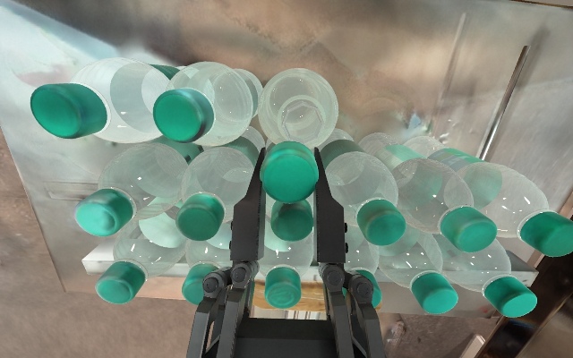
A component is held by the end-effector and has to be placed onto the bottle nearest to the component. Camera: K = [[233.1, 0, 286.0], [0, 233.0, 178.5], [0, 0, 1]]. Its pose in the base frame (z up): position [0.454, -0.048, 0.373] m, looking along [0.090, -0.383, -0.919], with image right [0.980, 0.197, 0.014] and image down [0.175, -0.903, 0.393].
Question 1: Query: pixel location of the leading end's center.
[289, 167]

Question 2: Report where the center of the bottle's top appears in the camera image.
[303, 125]

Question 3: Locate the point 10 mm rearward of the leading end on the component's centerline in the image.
[289, 173]

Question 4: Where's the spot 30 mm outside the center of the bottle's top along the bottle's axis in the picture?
[308, 136]

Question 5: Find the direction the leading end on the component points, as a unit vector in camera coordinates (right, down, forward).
[0.04, -0.39, 0.92]

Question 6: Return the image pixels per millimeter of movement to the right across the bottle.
1.7

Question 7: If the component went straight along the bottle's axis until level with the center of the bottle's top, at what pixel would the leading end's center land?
[289, 159]

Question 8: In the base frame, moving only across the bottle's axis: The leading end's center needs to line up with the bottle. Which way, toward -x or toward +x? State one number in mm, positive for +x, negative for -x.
4

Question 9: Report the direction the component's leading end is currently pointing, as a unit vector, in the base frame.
[0.06, 0.01, -1.00]

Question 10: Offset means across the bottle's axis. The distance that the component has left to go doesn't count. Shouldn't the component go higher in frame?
Yes

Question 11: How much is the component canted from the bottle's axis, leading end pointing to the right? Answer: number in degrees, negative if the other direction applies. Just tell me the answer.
3

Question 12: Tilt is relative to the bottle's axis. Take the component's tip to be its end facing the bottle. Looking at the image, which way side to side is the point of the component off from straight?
Right

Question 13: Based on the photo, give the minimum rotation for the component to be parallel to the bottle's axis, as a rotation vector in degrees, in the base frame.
[0, 3, 0]

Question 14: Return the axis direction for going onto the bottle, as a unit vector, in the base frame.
[0.00, 0.00, -1.00]

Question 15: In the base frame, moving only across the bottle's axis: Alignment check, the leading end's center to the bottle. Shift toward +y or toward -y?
+y

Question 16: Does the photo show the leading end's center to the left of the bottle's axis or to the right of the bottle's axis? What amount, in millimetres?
8 mm left

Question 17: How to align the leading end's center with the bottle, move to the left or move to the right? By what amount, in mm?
8 mm right
